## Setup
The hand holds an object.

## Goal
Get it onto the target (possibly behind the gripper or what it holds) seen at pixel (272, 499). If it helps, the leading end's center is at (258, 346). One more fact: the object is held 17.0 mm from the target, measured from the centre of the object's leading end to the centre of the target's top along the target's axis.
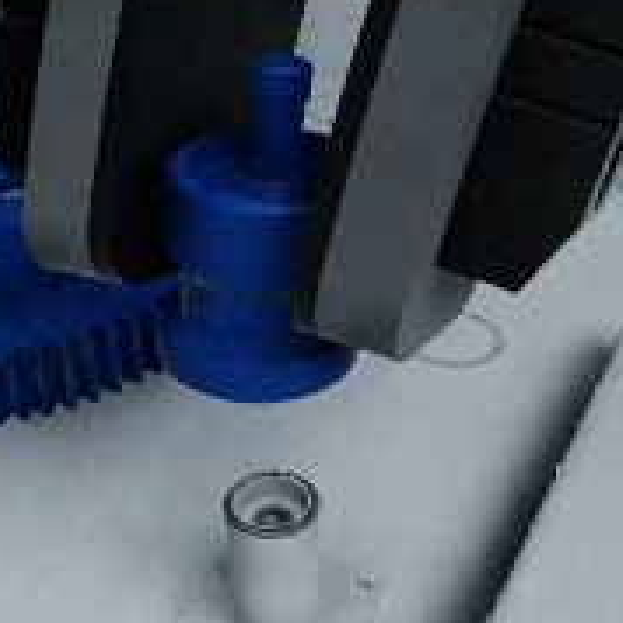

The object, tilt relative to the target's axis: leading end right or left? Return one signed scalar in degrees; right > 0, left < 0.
-4
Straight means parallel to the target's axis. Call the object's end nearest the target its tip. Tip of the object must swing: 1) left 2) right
2
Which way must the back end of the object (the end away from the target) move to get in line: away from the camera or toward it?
Away from the camera
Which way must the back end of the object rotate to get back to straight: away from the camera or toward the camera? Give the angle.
Away from the camera, 2°
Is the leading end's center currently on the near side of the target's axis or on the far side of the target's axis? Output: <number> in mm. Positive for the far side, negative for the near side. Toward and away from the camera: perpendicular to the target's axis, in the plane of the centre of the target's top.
-1.5
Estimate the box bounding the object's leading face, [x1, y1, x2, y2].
[157, 293, 358, 408]
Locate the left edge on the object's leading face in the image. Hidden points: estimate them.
(157, 347)
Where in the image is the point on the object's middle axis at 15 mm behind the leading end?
(272, 162)
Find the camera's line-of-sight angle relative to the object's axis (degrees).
54
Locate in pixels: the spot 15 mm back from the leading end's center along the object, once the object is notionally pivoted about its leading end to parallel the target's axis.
(256, 158)
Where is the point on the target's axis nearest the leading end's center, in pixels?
(268, 334)
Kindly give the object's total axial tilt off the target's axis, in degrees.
5
